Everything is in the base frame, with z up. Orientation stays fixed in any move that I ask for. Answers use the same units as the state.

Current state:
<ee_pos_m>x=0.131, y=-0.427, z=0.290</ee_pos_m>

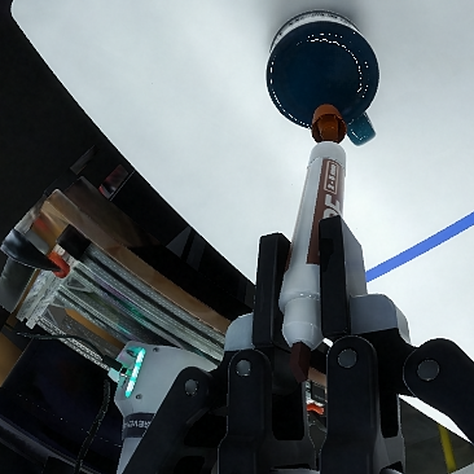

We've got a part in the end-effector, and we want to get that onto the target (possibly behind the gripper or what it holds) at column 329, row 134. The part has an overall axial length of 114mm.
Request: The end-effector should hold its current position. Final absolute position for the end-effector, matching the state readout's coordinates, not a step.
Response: x=0.131, y=-0.427, z=0.290
